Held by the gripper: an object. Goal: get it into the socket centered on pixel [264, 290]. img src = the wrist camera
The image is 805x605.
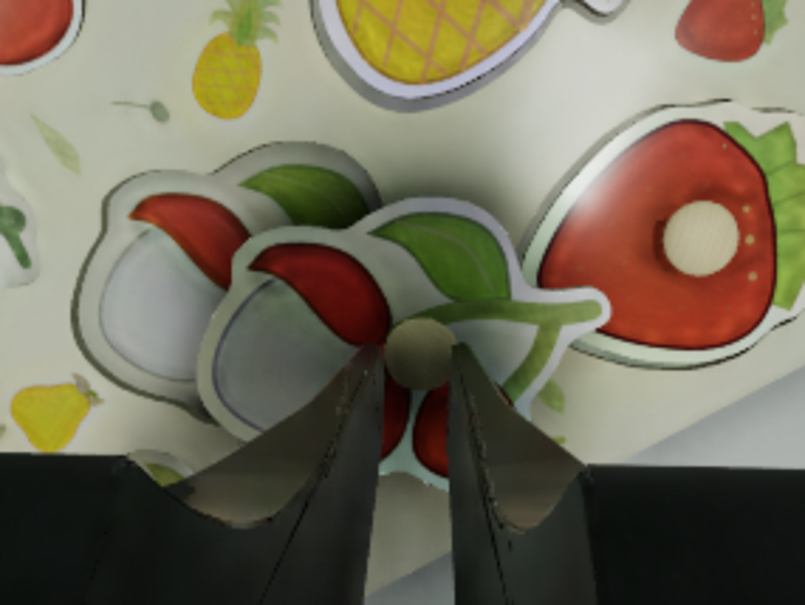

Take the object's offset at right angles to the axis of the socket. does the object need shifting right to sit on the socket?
no

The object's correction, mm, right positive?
-26.4 mm

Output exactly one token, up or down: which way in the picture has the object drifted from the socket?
down

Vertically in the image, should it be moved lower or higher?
Higher

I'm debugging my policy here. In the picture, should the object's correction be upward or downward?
Upward
